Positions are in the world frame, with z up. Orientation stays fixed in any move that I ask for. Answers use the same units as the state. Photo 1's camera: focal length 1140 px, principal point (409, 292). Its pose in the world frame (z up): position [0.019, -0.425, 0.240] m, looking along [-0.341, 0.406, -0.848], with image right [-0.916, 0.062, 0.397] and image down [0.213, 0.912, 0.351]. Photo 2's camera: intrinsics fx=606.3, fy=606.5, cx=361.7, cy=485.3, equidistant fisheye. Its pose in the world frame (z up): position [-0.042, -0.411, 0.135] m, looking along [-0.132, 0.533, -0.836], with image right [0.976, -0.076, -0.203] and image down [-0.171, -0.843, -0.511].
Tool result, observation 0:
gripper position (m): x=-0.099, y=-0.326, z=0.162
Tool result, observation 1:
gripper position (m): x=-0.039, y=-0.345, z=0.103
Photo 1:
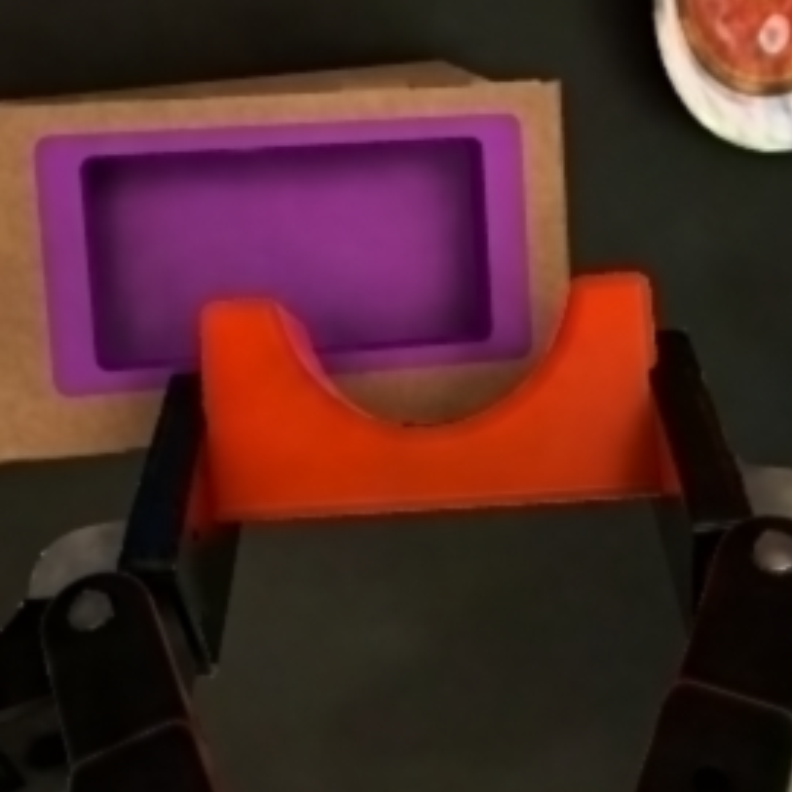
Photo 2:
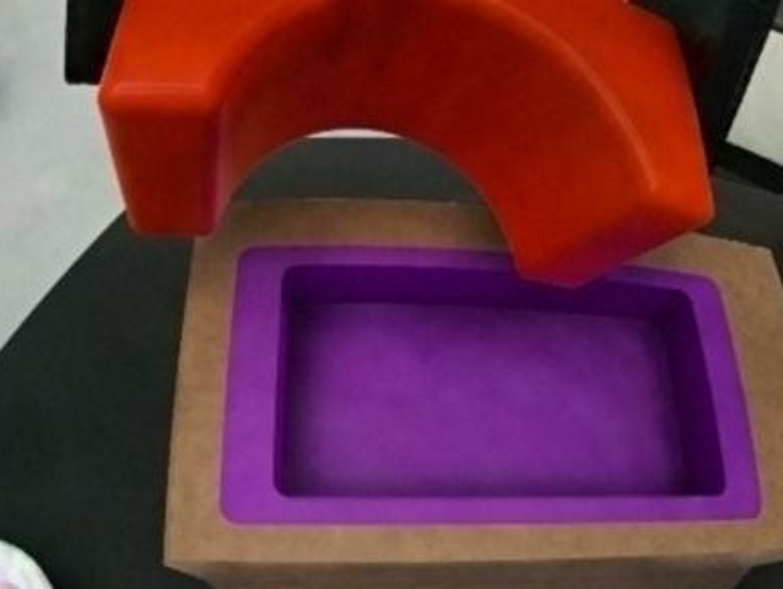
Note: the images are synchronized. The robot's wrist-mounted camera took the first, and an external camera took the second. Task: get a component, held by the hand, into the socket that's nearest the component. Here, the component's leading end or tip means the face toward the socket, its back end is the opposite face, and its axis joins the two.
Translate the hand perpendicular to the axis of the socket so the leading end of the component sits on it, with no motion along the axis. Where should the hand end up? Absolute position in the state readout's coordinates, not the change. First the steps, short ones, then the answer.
Now at x=-0.039, y=-0.345, z=0.103
Move by x=0.016, y=-0.025, z=-0.012
x: -0.039 + 0.016 = -0.023
y: -0.345 - 0.025 = -0.370
z: 0.103 - 0.012 = 0.091
So: x=-0.023, y=-0.370, z=0.091
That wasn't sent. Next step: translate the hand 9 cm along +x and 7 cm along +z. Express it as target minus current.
x=0.090, y=0.000, z=0.070
